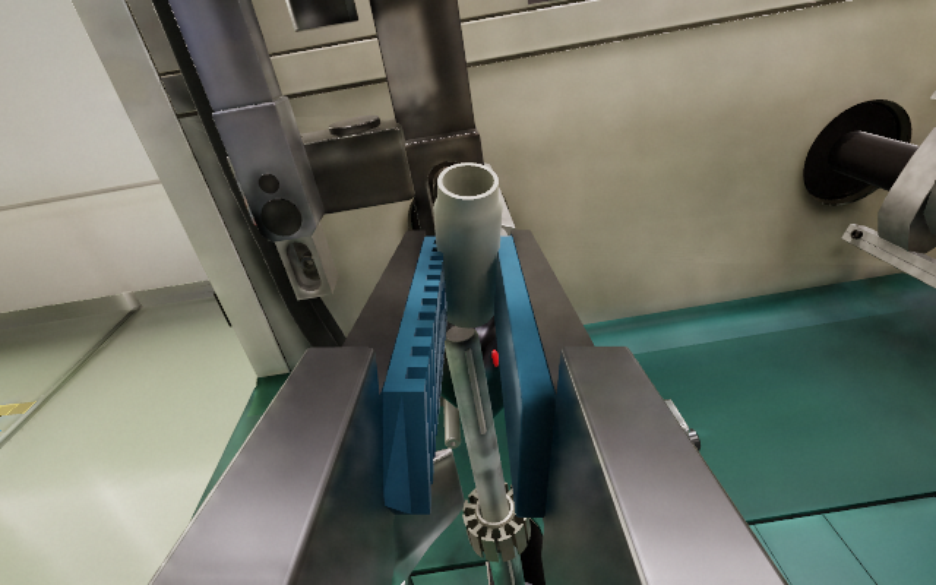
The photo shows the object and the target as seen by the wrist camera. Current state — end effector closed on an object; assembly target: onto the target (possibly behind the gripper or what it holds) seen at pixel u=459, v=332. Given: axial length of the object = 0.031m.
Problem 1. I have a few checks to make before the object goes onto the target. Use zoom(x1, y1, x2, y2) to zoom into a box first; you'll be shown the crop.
zoom(340, 160, 570, 390)
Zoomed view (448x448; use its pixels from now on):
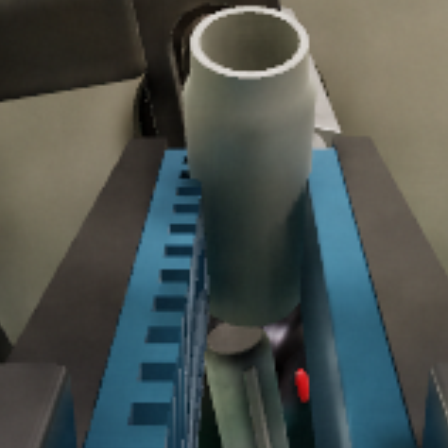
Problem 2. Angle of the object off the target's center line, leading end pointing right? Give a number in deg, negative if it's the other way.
-6
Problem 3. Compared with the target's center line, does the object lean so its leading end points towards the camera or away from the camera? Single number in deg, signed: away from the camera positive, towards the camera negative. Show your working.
If it were straight, the object would be seen about 58° from end-on
It's seen about 39° from end-on
Its top leans 58 - 39 = 19° towards the camera, so its leading end points away from the camera
Answer: 19
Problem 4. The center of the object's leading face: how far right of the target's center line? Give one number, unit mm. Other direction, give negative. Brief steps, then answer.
Leading end at (250, 287), target at (233, 336)
Gap along the axis ≈ 5.6 mm
Pushed straight on, it lands at (258, 331)
Its miss has a component of 24.6 px right
Scale that way ≈ 9.42 px/mm
Offset = 24.6 / 9.42 = 2.6 mm
Answer: 2.6
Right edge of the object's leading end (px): (302, 281)
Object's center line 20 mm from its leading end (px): (249, 142)
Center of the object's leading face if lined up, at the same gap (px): (225, 292)
